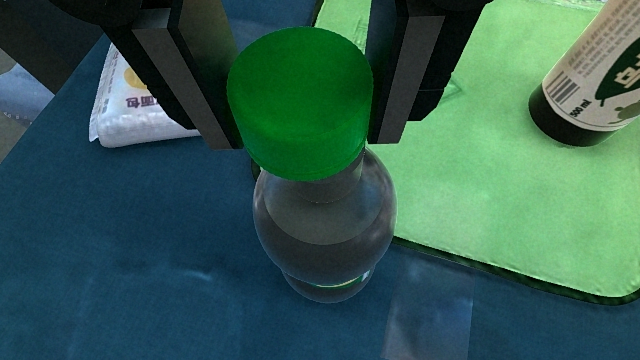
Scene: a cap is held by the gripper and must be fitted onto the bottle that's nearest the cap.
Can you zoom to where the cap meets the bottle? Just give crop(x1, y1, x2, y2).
crop(190, 60, 400, 270)
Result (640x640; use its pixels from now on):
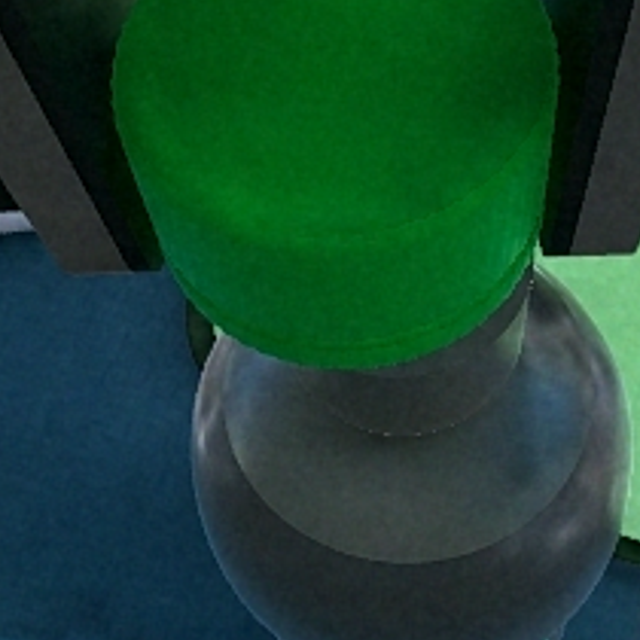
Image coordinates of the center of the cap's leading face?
[350, 201]
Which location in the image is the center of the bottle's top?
[398, 252]
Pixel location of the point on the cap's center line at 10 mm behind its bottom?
[341, 121]
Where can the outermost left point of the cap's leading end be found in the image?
[160, 219]
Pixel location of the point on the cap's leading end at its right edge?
[540, 183]
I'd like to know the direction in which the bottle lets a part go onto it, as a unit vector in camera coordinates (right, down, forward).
[0.03, 0.41, 0.91]
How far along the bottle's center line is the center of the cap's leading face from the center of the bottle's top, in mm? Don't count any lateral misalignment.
14.6 mm
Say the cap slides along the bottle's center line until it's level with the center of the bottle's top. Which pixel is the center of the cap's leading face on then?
[362, 288]
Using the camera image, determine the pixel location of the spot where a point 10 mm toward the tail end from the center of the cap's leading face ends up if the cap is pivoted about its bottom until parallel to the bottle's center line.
[340, 123]
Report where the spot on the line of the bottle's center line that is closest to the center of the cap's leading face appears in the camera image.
[392, 161]
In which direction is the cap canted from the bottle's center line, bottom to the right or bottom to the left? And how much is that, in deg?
0°
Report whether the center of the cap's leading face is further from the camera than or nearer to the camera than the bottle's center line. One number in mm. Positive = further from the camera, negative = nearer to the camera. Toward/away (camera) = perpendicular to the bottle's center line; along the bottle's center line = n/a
-3.5
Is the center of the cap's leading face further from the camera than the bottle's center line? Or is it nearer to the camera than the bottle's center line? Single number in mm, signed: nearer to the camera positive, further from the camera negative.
3.5
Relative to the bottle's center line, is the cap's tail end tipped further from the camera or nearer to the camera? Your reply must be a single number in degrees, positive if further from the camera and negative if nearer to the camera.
1
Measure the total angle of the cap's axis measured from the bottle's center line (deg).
1°
